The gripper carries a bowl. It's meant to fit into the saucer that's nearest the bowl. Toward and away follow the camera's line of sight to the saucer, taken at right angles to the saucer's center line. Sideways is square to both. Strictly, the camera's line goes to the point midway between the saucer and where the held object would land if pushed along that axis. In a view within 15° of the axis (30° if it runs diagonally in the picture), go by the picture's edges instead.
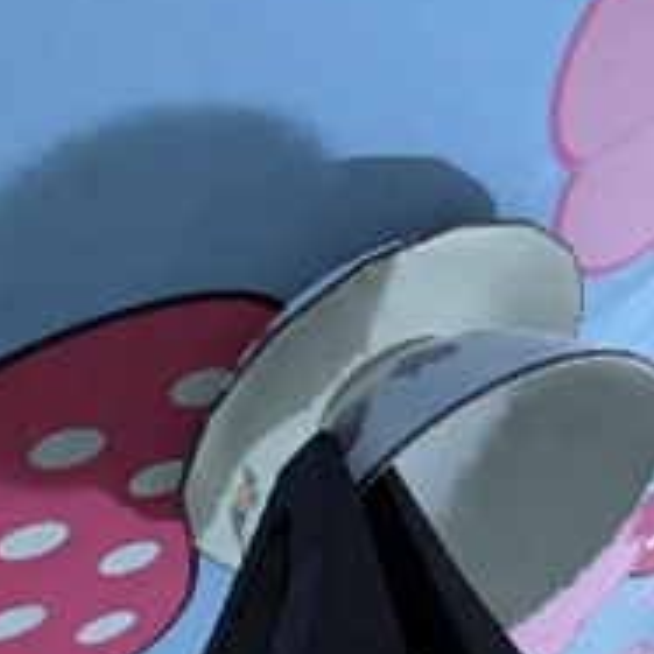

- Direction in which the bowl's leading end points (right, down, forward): [-0.44, -0.53, 0.73]
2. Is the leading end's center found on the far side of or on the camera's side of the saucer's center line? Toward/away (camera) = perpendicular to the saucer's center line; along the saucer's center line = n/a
Camera's side
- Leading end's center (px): [396, 405]
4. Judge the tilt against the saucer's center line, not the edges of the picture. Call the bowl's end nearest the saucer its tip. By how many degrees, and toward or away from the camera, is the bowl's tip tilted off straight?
5 degrees, away from the camera.
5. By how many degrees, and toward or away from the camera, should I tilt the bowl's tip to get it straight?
5 degrees, toward the camera.
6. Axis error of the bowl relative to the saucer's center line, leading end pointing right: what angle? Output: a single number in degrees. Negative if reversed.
1
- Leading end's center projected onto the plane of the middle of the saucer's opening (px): [381, 386]
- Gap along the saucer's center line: 6.3 mm
